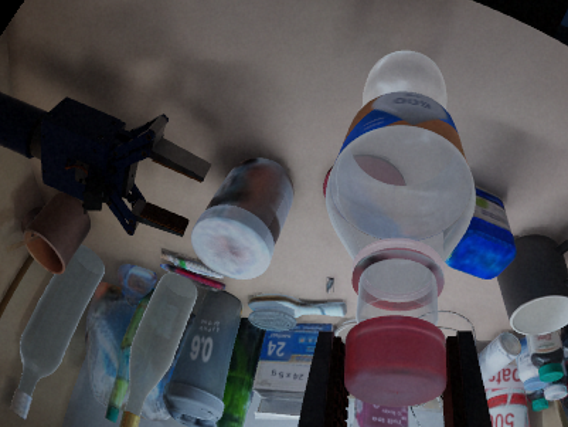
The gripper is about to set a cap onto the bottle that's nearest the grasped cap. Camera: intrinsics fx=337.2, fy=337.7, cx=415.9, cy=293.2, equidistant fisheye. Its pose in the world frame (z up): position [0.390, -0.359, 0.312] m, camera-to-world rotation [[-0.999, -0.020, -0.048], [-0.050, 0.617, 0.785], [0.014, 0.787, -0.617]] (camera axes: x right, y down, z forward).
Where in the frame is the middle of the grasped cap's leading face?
[395, 342]
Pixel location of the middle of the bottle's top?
[397, 320]
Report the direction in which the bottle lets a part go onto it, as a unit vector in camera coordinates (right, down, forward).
[-0.01, -0.79, 0.62]
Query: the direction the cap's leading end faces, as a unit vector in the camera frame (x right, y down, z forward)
[-0.02, -0.79, 0.62]
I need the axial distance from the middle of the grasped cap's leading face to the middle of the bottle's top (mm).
5.2 mm
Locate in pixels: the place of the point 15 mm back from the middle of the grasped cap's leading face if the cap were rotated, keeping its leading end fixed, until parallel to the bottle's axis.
[394, 386]
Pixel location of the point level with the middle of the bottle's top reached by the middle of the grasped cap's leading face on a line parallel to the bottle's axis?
[396, 328]
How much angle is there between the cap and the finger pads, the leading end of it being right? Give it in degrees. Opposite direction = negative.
0
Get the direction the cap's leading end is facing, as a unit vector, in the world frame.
[0.01, 0.00, -1.00]
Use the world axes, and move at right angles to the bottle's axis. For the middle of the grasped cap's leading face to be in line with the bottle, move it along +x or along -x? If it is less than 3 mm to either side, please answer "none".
none
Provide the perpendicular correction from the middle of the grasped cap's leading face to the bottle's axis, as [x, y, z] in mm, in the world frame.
[-0.3, -4.7, 0.0]
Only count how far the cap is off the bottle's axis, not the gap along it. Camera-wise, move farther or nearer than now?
Nearer
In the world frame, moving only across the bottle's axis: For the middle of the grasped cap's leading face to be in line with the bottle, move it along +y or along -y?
-y
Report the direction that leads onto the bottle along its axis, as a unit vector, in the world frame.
[0.00, 0.00, -1.00]
